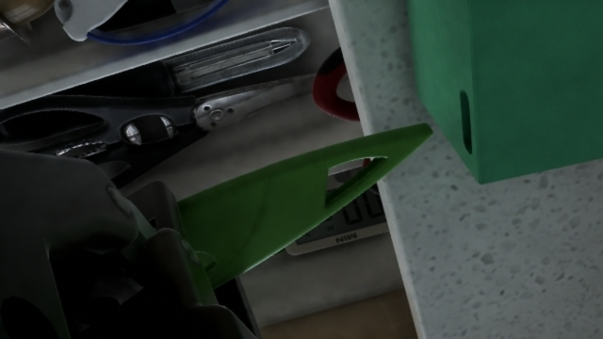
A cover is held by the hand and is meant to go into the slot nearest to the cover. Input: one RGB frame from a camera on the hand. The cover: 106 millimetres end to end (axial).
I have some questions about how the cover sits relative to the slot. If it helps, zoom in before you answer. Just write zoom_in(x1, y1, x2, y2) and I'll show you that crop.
zoom_in(190, 0, 520, 330)
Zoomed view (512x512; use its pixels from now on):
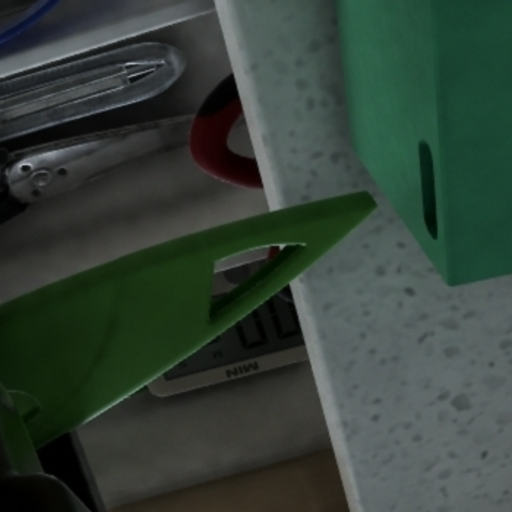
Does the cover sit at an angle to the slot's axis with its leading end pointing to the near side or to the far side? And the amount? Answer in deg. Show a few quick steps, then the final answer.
If it were straight, the cover would be seen about 79° from end-on
It's seen about 82° from end-on
Its tail end leans 82 - 79 = 3° to the far side, so its leading end points to the near side
Answer: 3 deg to the near side
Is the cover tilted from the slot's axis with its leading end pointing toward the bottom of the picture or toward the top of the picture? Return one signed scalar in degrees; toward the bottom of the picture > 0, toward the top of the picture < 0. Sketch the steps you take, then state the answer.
Leading end at x=372, y=198
50 mm back along its center line: x=75, y=343
If it were straight, that would be at x=46, y=270
The difference has a component of 78.2 px toward the bottom of the picture
At about 6.57 px/mm, that's 78.2 / 6.57 = 11.9 mm
Its tail end leans asin(11.9 / 50) = 14° that way, so its leading end points toward the top of the picture
Answer: -14
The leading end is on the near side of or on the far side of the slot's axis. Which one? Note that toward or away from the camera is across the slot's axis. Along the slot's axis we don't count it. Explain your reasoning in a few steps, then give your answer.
Leading end at x=372, y=198, slot at x=428, y=189
Gap along the axis ≈ 7.6 mm
Pushed straight in, it lands at x=422, y=187
Its miss has a component of 4.7 px to the far side
Scale that way ≈ 1.8 px/mm
Offset = 4.7 / 1.8 = 2.6 mm
Answer: Far side
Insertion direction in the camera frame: [0.98, -0.21, -0.03]
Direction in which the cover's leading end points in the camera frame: [0.89, -0.44, -0.09]
